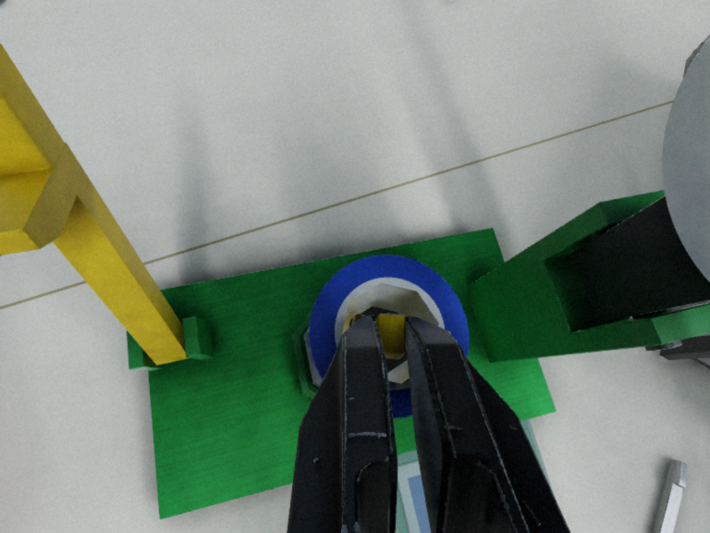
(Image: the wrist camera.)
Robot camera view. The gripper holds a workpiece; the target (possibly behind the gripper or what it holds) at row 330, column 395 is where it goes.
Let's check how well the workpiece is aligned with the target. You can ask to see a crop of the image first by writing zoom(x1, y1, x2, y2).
zoom(340, 290, 440, 390)
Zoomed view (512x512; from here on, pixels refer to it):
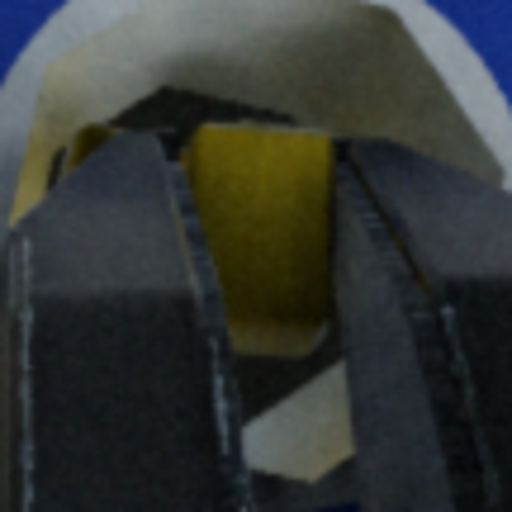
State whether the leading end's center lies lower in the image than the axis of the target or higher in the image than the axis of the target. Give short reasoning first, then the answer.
Leading end at [251, 259], target at [284, 211]
Gap along the axis ≈ 8.7 mm
Pushed straight on, it lands at [225, 274]
Its miss has a component of 63.4 px toward the bottom of the picture
Scale that way ≈ 16.59 px/mm
Offset = 63.4 / 16.59 = 3.8 mm
Final answer: lower
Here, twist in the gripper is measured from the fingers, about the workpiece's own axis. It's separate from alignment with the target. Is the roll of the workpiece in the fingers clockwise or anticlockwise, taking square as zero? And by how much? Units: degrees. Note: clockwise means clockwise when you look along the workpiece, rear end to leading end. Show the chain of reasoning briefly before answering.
Across its leading end, its midline runs from [180, 253] to [322, 264]
Square in the fingers, that would run from [180, 261] to [322, 257]
So it's rolled about 6° clockwise
Final answer: 6 deg clockwise
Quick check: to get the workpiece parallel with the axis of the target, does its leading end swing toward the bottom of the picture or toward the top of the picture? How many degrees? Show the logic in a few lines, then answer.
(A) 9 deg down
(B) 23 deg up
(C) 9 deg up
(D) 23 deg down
Leading end at [251, 259]
10 mm back along its center line: [263, 209]
If it were straight, that would be at [285, 239]
The difference has a component of 30.5 px toward the top of the picture
At about 19.56 px/mm, that's 30.5 / 19.56 = 1.6 mm
Its rear end leans asin(1.6 / 10) = 9° that way, so its leading end points toward the bottom of the picture
Final answer: C
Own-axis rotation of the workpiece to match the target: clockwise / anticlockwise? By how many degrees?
2 deg clockwise
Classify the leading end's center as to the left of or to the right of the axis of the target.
left
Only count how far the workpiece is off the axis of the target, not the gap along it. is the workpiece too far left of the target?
yes
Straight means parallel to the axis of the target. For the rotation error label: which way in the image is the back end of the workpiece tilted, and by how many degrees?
Left, 6°
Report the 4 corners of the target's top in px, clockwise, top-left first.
[228, 112], [356, 131], [340, 312], [209, 293]
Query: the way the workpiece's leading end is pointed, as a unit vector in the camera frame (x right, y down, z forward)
[0.02, 0.43, 0.90]
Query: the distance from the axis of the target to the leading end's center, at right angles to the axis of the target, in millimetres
5.3
